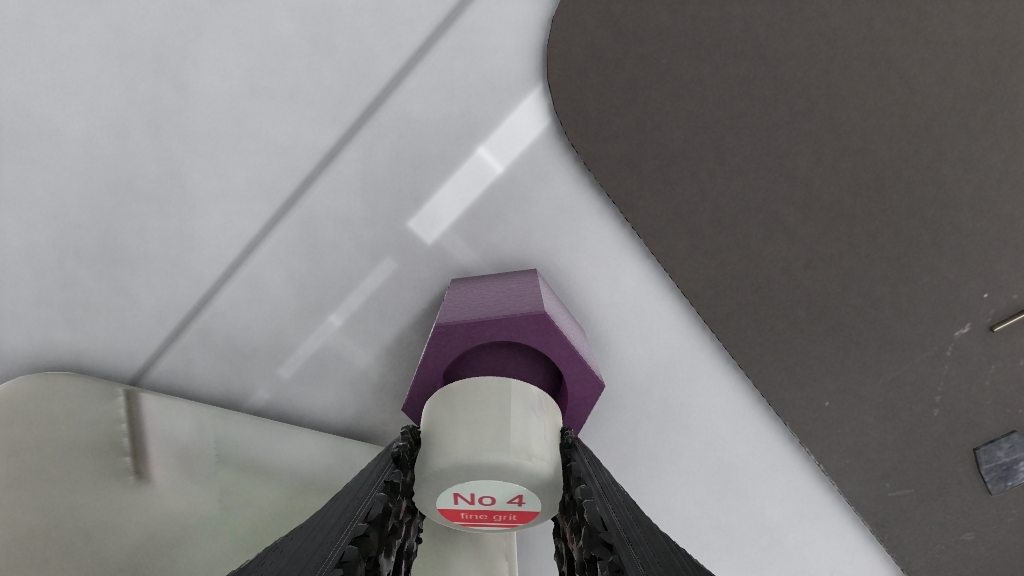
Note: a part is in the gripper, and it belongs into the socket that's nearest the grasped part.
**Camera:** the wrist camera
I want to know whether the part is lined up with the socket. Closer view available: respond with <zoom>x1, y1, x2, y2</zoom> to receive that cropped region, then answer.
<zoom>330, 246, 660, 576</zoom>
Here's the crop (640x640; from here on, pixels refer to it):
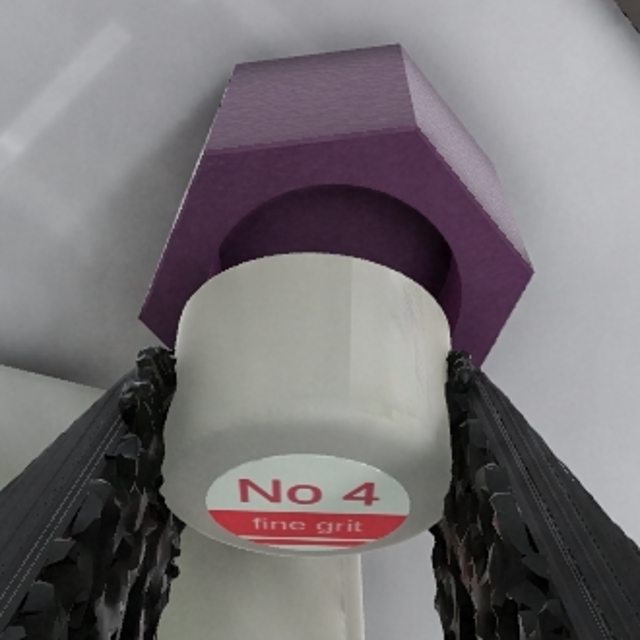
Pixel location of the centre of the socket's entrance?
[334, 298]
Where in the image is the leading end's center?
[314, 338]
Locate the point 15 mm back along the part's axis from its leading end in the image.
[308, 468]
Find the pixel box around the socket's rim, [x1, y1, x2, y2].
[208, 184, 461, 401]
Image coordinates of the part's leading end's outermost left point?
[179, 334]
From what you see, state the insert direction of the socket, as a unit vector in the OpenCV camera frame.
[-0.01, -0.34, 0.94]
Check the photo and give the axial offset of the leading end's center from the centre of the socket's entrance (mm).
12.1 mm
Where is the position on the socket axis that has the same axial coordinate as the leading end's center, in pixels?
[333, 359]
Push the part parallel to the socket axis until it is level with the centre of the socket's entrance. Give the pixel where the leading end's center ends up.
[317, 279]
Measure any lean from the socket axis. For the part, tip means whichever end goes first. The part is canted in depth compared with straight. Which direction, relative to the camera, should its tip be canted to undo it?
Away from the camera
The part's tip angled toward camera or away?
toward
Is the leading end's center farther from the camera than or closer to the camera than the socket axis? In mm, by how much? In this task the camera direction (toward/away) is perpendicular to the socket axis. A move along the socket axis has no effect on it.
closer, 2.8 mm
